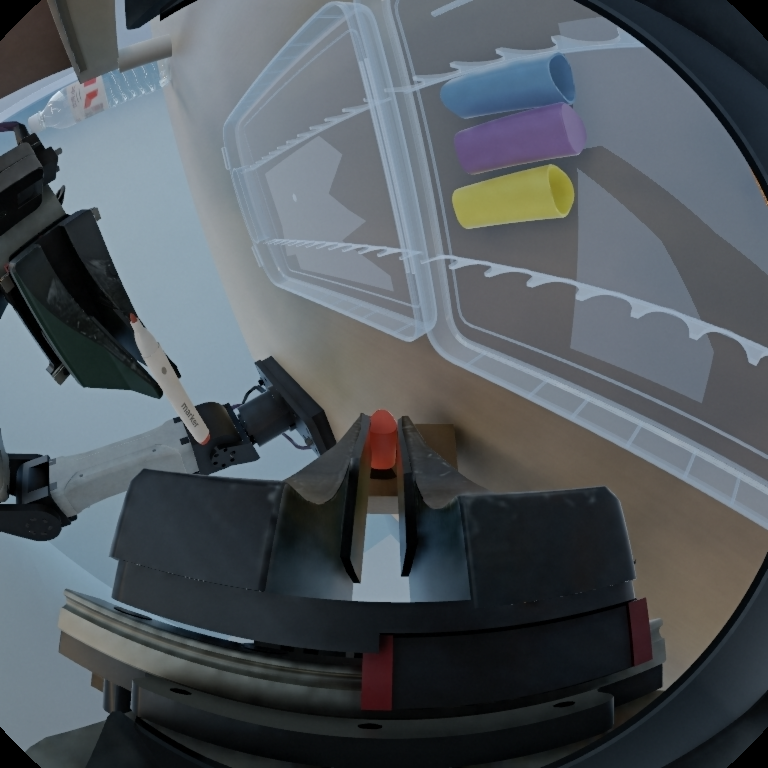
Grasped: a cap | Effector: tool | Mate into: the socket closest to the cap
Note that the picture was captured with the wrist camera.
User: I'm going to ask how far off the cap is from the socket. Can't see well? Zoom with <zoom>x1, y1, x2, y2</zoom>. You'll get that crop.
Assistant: <zoom>310, 410, 410, 510</zoom>
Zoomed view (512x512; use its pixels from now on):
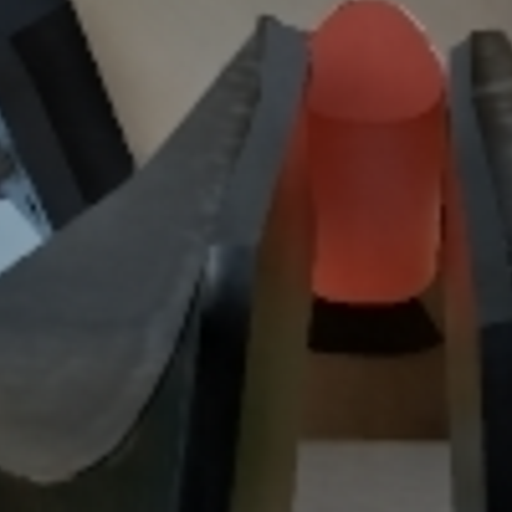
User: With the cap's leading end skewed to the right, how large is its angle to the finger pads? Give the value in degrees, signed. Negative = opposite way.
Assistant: 0
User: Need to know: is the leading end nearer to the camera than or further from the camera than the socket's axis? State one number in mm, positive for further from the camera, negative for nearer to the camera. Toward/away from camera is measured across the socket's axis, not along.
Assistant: 2.1
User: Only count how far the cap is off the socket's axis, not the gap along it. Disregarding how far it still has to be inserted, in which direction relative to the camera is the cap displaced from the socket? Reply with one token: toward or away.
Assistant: away
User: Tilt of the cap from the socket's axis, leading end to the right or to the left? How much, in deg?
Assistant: 0 deg
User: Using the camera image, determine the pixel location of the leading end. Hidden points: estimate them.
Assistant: (366, 249)
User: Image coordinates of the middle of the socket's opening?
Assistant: (367, 276)
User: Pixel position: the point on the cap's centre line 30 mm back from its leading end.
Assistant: (368, 79)
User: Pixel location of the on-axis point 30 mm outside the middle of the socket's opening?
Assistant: (366, 110)
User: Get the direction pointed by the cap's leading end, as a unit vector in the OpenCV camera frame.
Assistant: [-0.01, 0.62, 0.79]
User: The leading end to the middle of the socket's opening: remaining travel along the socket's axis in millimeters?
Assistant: 1.6 mm
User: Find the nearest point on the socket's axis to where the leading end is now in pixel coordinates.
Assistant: (367, 269)
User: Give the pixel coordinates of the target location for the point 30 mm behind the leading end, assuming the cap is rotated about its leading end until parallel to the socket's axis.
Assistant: (365, 76)
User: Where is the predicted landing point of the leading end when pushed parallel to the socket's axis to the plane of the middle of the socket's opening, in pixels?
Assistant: (366, 256)
